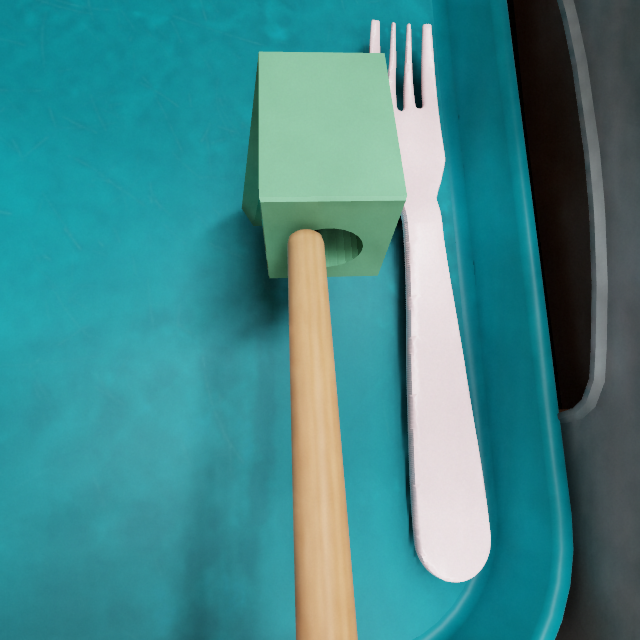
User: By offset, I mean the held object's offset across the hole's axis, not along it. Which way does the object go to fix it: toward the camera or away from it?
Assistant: Away from the camera, 5.7 mm.

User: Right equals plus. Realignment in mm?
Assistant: 3.0 mm

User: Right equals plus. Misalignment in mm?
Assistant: -3.0 mm
